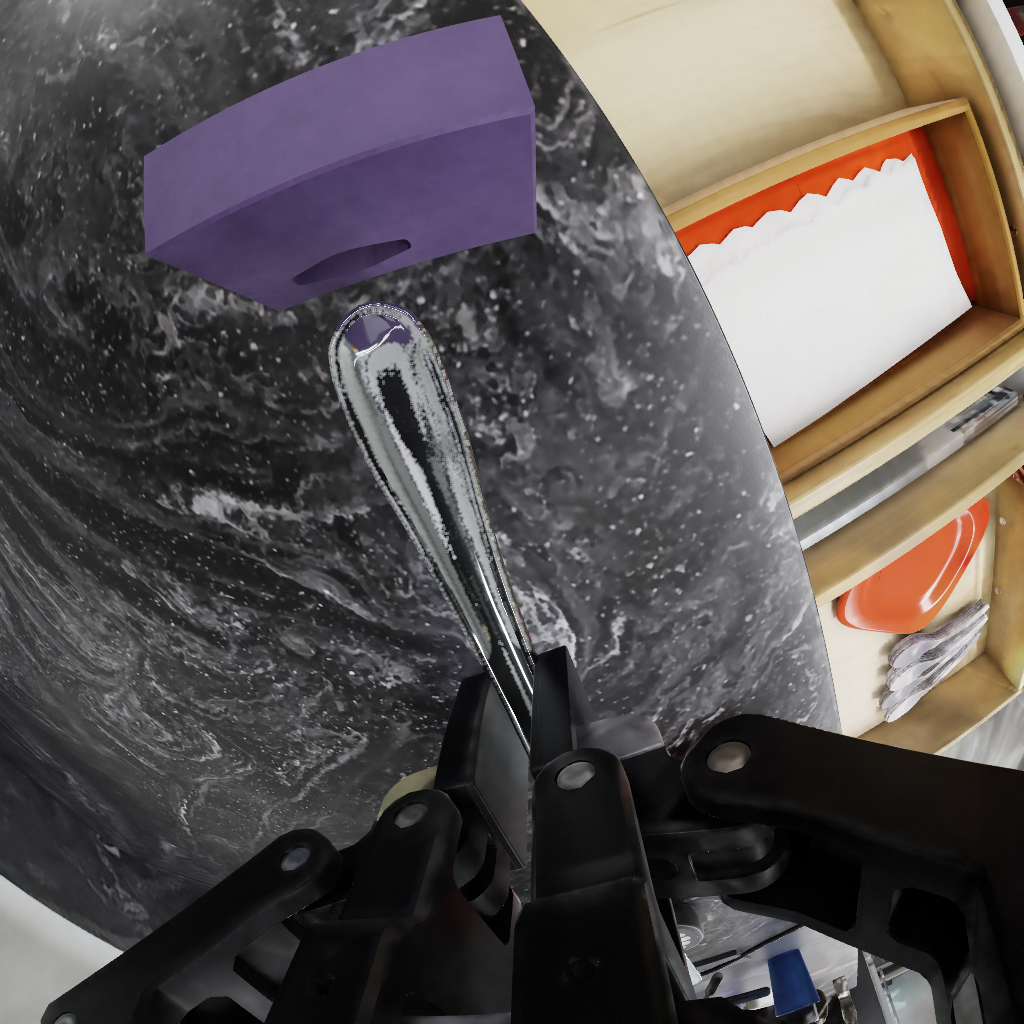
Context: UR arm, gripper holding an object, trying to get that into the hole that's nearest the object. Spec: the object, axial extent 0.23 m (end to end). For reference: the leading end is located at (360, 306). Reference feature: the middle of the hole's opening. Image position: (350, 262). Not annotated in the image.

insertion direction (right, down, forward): [-0.24, -0.96, -0.13]
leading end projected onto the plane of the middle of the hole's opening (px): (353, 273)

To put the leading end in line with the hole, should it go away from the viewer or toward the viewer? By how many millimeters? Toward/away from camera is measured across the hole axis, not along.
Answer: toward, 6 mm

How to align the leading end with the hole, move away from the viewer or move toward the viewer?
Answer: toward

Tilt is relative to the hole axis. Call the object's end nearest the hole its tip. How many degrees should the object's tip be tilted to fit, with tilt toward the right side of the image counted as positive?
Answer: 9°

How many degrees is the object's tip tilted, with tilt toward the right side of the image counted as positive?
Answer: -9°
